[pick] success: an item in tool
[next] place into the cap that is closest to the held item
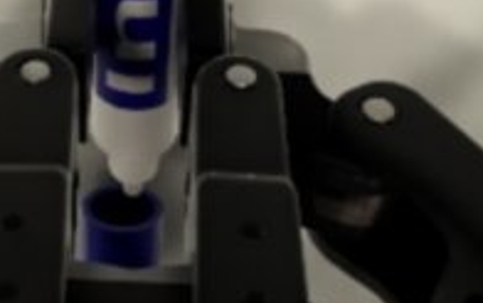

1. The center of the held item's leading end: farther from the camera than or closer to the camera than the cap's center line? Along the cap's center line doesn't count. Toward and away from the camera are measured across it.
Closer

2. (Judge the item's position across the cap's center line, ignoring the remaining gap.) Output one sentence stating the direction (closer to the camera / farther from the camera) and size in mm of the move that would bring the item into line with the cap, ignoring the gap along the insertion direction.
Move it 2.5 mm farther from the camera.

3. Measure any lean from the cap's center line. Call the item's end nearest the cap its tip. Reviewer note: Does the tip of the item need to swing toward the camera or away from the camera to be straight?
The tip needs to swing 15.7° toward the camera.

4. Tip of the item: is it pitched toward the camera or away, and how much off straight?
Away, 15.7°
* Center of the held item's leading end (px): [132, 188]
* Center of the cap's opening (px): [122, 206]
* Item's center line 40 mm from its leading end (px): [137, 50]
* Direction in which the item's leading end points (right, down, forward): [0.00, 0.78, 0.63]
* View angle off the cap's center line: 55.2 deg
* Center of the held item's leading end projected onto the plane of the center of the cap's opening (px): [131, 214]
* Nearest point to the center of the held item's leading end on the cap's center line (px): [123, 181]
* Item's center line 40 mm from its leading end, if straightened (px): [138, 21]
